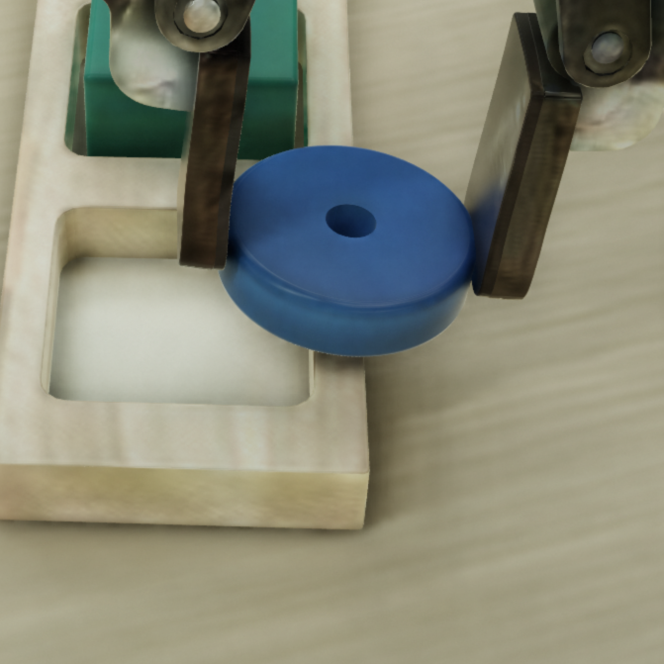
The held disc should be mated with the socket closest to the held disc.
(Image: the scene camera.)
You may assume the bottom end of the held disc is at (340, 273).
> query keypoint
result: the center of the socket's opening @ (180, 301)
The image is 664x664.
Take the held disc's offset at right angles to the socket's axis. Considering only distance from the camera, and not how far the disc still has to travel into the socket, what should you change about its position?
Move it closer to the camera
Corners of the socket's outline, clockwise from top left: (57, 205), (310, 211), (315, 406), (37, 399)
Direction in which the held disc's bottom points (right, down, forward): [-0.08, 0.74, 0.67]
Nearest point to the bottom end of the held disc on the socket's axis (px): (180, 284)
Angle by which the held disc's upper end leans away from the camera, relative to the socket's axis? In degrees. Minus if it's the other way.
6
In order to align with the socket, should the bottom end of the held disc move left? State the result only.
Yes
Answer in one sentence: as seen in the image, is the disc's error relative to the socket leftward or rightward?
Its error is rightward.
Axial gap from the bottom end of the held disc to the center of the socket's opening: 3.8 mm
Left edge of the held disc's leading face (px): (214, 259)
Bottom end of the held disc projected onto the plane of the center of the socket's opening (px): (339, 290)
